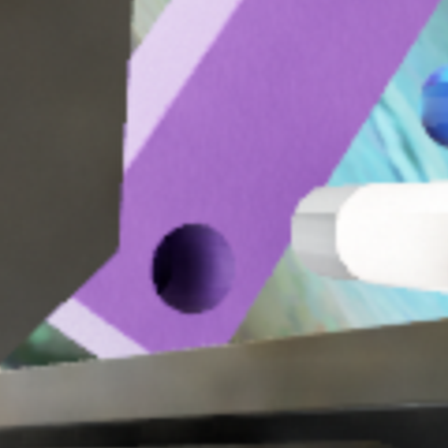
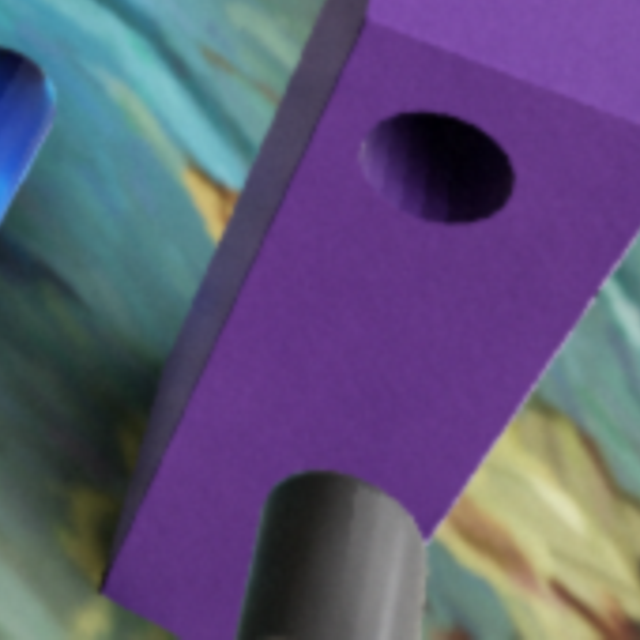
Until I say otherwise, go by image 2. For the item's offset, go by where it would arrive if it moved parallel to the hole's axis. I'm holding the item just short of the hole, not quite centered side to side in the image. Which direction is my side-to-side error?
Leftward.

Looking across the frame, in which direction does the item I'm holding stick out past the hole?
To the left.

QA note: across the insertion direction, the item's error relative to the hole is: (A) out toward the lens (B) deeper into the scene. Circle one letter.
B

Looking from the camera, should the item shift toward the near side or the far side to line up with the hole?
Near side

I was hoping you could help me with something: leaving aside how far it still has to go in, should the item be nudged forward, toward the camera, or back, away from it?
forward
